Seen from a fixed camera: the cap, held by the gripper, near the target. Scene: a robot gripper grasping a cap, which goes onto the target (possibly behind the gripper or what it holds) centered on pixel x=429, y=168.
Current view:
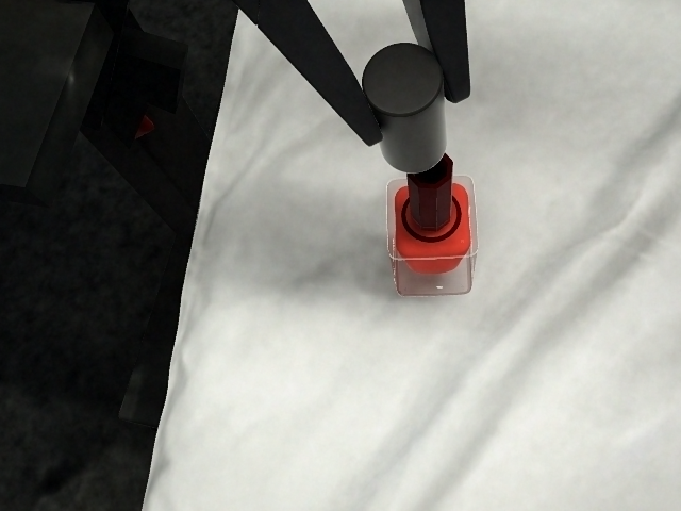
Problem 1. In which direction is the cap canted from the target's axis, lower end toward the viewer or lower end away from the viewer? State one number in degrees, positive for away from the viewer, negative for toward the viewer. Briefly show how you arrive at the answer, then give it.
If it were straight, the cap would be seen about 28° from end-on
It's seen about 23° from end-on
Its tail end leans 28 - 23 = 5° toward the viewer, so its lower end points away from the viewer
So: 5

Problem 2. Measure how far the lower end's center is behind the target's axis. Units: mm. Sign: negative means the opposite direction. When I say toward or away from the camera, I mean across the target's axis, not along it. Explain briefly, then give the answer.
Lower end at [413, 142], target at [429, 168]
Gap along the axis ≈ 12.2 mm
Pushed straight on, it lands at [415, 163]
Its miss has a component of 5.0 px away from the viewer
Scale that way ≈ 3.37 px/mm
Offset = 5.0 / 3.37 = 1.5 mm
So: 1.5

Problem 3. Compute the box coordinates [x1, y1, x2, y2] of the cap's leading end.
[380, 111, 447, 173]

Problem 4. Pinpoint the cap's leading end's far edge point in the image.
[411, 111]

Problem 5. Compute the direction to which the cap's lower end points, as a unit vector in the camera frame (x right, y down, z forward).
[0.17, 0.23, 0.96]

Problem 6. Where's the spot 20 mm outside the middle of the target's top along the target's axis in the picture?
[428, 130]

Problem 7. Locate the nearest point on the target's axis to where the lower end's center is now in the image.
[429, 146]

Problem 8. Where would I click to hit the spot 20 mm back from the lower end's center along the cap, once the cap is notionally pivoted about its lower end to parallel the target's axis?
[410, 99]
